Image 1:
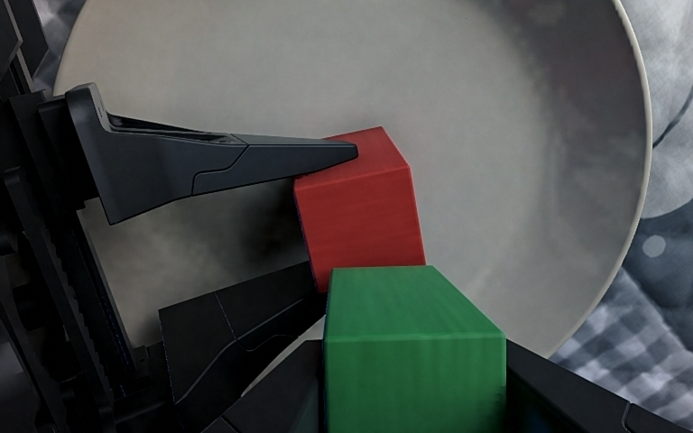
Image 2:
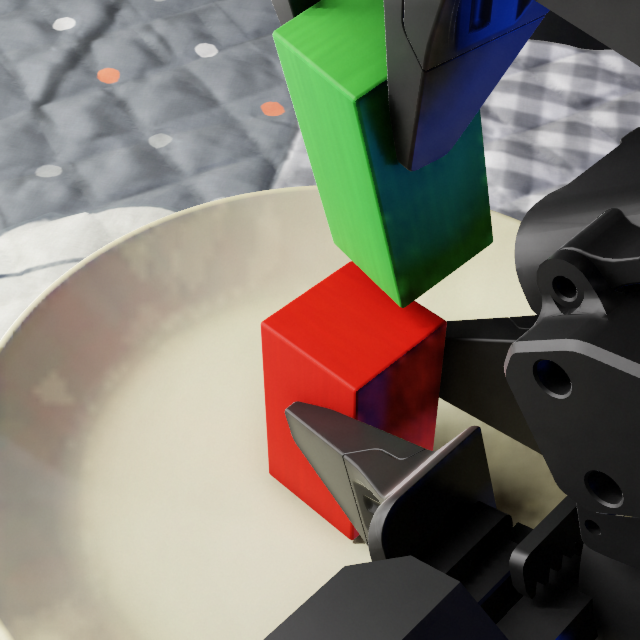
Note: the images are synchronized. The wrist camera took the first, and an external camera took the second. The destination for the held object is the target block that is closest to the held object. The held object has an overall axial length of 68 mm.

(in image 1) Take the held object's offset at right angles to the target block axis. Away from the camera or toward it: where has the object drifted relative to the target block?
Away from it
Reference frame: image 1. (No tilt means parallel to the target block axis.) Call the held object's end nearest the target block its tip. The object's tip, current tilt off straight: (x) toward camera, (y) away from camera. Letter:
y
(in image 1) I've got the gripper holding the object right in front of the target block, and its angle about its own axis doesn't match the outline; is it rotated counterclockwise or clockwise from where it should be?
It's rotated 10° clockwise from where it should be.
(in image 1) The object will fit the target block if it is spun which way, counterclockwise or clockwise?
counterclockwise
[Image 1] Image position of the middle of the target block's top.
(362, 232)
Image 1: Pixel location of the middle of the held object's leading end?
(383, 318)
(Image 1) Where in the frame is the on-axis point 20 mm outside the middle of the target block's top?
(368, 262)
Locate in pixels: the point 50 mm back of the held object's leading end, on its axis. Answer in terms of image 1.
(403, 384)
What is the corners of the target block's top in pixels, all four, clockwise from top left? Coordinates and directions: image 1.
(291, 189), (410, 164), (428, 273), (316, 296)
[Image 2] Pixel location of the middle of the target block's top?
(353, 320)
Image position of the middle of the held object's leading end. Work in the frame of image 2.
(412, 243)
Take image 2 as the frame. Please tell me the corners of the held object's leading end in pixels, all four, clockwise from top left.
(332, 243), (421, 180), (495, 242), (402, 311)
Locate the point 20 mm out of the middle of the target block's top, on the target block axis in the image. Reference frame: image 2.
(356, 257)
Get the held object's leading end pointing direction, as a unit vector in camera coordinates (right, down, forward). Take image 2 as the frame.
[0.19, 0.55, 0.81]
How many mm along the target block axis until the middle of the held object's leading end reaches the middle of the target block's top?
10.7 mm
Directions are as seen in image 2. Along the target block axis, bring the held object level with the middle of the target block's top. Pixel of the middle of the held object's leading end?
(409, 275)
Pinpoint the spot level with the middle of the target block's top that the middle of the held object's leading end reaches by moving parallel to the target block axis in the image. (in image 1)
(379, 299)
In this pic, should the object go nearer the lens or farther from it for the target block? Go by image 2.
Nearer
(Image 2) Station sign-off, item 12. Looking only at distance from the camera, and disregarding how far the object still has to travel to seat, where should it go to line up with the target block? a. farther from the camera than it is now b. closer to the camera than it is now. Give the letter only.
b
